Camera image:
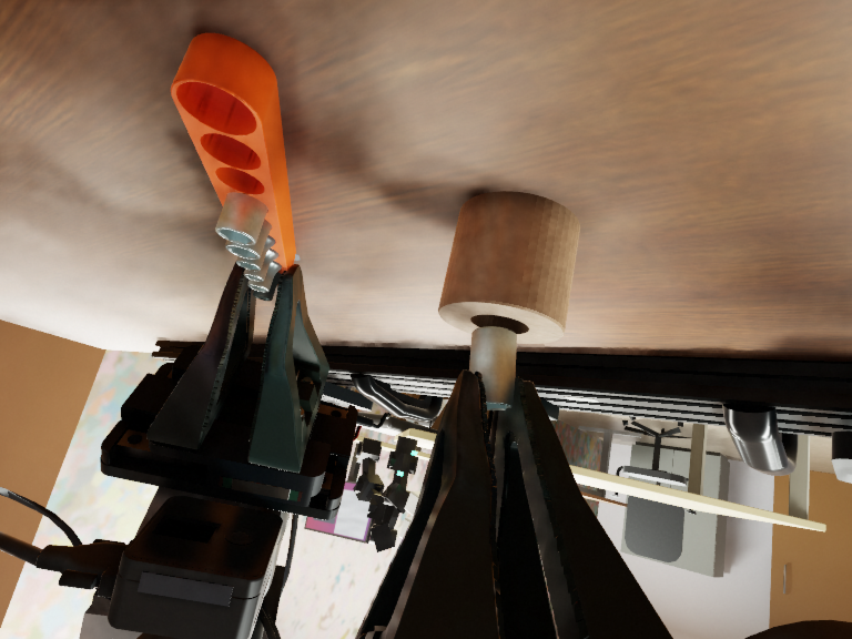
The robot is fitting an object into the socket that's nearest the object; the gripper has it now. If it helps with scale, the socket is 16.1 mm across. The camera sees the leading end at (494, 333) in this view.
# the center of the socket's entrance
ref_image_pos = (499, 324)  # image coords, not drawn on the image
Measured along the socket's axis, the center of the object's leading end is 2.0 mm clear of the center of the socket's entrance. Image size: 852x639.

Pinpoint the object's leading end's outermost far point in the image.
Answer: (493, 339)

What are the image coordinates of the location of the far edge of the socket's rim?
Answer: (498, 332)

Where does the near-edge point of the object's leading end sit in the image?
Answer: (495, 326)

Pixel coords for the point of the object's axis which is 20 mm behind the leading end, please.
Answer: (490, 404)

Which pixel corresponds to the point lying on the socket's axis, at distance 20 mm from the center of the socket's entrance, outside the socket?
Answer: (486, 396)

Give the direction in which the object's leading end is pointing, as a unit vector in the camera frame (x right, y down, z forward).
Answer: [0.10, -0.94, 0.32]

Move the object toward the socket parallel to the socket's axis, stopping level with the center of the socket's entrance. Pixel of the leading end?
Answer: (495, 326)

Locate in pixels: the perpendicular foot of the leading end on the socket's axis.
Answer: (498, 331)

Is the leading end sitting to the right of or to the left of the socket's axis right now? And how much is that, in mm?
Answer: left, 1.0 mm

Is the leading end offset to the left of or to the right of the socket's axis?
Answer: left

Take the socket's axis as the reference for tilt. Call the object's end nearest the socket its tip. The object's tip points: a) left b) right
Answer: a

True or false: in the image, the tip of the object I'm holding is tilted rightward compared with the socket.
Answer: False
